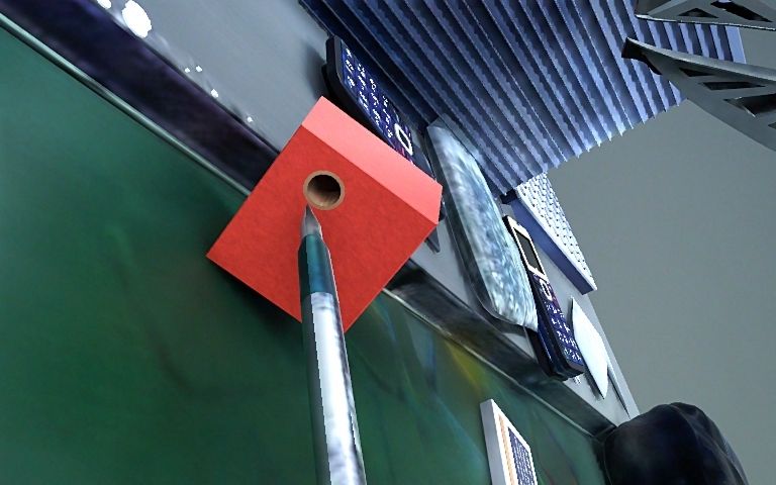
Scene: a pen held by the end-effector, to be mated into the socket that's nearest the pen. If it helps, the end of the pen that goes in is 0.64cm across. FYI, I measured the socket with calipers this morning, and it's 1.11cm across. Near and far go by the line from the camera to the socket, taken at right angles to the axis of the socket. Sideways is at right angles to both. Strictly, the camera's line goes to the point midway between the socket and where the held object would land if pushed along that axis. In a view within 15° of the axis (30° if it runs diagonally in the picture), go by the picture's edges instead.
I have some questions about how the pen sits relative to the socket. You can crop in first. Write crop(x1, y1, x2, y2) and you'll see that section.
crop(230, 120, 360, 250)
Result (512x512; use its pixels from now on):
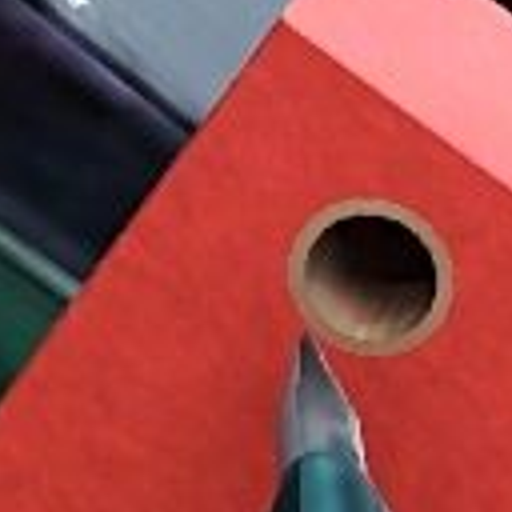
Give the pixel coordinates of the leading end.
(305, 335)
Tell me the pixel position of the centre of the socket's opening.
(370, 278)
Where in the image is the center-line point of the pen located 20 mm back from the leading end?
(321, 468)
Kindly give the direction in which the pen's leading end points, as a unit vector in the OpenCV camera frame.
[-0.14, -0.56, 0.82]
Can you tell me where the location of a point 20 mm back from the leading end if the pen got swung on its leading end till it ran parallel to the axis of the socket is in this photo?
(256, 427)
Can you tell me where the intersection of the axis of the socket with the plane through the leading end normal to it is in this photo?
(364, 290)
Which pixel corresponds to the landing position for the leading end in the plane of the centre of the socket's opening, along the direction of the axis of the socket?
(311, 322)
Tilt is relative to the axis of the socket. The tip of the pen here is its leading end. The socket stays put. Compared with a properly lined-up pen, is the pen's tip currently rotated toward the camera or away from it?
The tip is rotated 3° toward the camera.
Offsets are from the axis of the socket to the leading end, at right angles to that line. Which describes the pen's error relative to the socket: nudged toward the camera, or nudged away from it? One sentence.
It's nudged away from the camera.
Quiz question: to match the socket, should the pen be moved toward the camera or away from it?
Toward it
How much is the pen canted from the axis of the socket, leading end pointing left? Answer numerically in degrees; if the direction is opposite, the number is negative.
17
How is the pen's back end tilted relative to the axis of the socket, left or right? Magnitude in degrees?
right, 17 degrees
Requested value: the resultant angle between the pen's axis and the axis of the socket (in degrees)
17 degrees
